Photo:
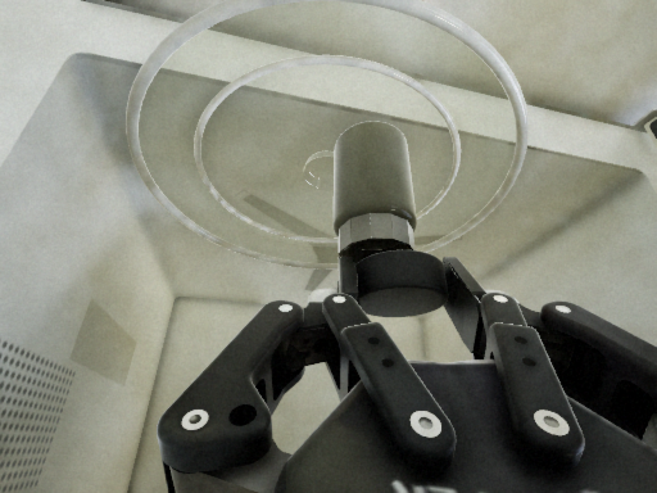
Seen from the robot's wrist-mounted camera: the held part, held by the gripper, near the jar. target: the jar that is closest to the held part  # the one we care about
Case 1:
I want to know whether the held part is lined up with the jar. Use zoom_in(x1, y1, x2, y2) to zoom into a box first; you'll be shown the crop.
zoom_in(300, 140, 500, 340)
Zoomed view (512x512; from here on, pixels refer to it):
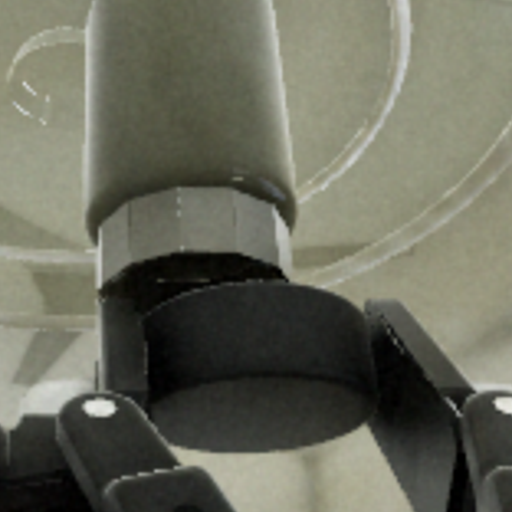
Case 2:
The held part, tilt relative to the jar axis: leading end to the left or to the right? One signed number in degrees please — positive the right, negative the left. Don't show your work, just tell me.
0
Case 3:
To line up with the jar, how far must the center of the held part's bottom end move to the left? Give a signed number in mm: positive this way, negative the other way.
9
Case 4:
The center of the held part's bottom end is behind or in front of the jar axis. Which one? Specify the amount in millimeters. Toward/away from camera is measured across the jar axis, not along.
Behind, 2 mm
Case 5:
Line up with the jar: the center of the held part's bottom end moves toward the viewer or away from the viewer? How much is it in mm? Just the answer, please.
Toward, 2 mm
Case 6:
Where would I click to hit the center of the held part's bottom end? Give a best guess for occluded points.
(246, 331)
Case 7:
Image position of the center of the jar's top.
(194, 300)
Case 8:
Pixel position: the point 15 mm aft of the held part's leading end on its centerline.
(253, 408)
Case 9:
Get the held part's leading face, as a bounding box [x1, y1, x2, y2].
[131, 277, 366, 375]
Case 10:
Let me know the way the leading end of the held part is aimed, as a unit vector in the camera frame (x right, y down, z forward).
[0.01, -0.88, 0.48]
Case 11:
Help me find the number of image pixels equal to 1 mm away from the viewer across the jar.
2.5
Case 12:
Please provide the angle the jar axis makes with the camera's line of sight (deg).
63°
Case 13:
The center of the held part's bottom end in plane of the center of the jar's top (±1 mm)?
No
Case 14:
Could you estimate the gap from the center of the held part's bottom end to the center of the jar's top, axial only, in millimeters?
6 mm
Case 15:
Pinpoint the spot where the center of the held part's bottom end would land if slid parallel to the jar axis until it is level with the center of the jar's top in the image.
(243, 301)
